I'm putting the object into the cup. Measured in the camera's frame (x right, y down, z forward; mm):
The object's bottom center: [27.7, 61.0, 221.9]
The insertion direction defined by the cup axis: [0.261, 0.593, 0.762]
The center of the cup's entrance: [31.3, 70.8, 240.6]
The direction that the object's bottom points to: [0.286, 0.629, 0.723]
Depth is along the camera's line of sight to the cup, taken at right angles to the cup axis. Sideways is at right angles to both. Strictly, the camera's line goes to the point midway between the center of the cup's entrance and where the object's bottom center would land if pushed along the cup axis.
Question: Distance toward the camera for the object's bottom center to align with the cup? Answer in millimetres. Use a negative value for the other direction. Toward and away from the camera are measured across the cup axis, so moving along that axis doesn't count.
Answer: -4
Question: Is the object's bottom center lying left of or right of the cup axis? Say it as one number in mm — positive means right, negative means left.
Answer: 1
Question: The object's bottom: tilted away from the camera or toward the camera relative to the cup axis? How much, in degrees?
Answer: Toward, 3°
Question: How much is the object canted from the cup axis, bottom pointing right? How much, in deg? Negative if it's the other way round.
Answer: 1
